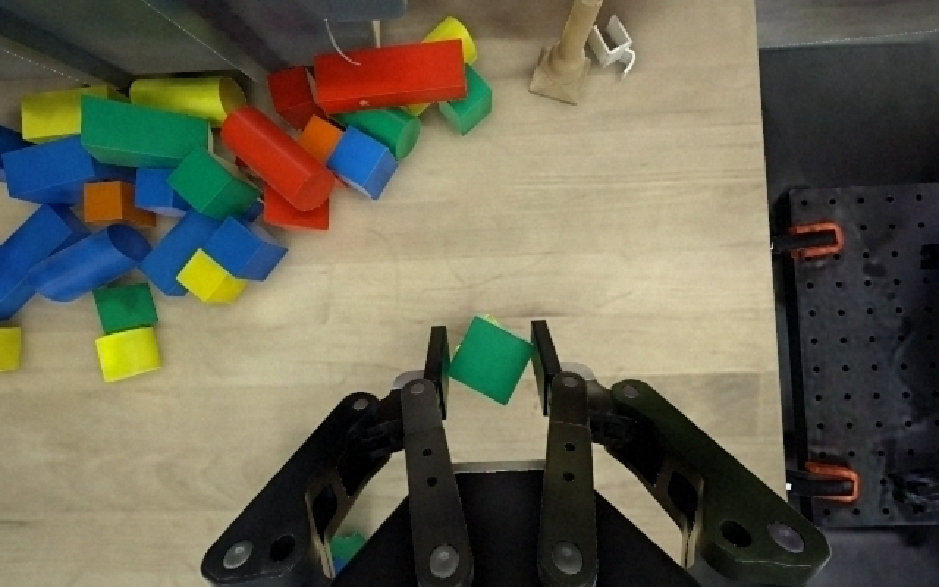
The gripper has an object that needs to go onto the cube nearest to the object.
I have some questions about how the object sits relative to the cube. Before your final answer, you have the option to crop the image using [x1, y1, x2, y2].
[400, 270, 550, 420]
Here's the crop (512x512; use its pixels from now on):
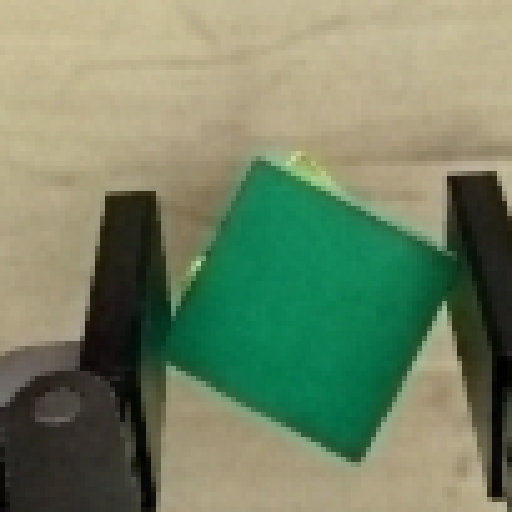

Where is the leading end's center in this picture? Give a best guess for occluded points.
[305, 281]

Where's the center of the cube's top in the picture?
[310, 288]

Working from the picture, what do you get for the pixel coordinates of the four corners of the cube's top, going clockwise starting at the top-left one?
[302, 151], [448, 287], [319, 427], [173, 290]

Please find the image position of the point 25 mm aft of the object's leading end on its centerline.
[307, 305]

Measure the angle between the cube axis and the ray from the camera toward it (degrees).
8°

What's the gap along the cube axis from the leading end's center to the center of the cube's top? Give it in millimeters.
Hard to tell when looking along the axis: roughly 0 to 10 mm. A look from the side would settle it.

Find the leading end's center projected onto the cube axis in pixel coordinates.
[311, 291]

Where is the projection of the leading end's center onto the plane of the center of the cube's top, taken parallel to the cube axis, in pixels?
[304, 279]

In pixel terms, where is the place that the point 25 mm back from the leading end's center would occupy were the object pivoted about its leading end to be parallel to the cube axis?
[308, 305]

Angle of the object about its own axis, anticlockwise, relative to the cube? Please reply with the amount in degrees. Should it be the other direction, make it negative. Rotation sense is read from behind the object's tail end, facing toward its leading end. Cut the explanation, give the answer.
16

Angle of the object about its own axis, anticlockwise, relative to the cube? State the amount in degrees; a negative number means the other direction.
16

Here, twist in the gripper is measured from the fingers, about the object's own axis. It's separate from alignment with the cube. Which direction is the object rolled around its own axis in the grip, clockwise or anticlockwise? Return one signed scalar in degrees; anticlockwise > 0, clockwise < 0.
-30
